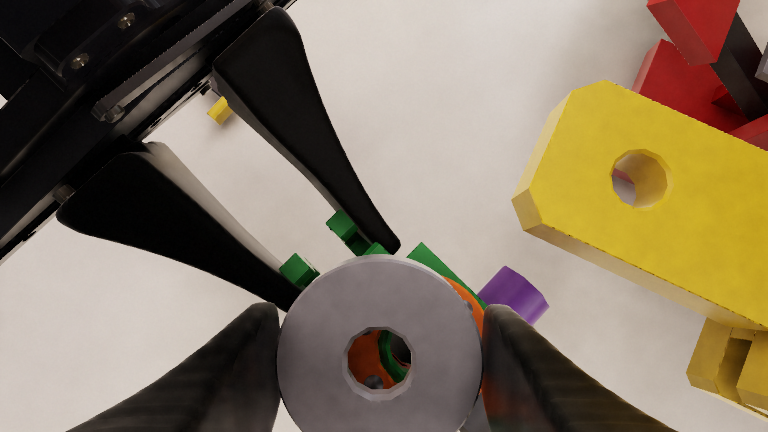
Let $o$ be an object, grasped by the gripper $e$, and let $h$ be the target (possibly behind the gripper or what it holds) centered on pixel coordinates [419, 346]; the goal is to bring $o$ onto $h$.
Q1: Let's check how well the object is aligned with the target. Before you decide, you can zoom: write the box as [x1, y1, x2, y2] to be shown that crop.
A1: [120, 2, 550, 432]
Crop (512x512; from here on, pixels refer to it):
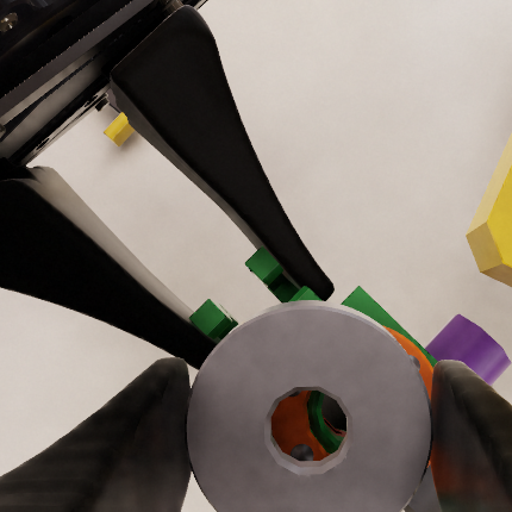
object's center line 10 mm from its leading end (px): [308, 429]
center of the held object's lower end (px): [309, 413]
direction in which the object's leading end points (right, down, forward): [0.01, -0.03, 1.00]
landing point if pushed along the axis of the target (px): [309, 409]
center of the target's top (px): [356, 410]
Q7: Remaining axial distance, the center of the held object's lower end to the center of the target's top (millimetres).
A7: Hard to tell when looking along the axis: roughly 3 to 17 mm. A side view would settle it.
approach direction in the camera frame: [0.00, 0.17, 0.99]
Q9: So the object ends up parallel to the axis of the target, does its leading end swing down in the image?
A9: yes
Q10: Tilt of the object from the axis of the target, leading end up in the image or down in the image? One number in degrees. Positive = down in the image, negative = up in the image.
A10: -11
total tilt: 11°
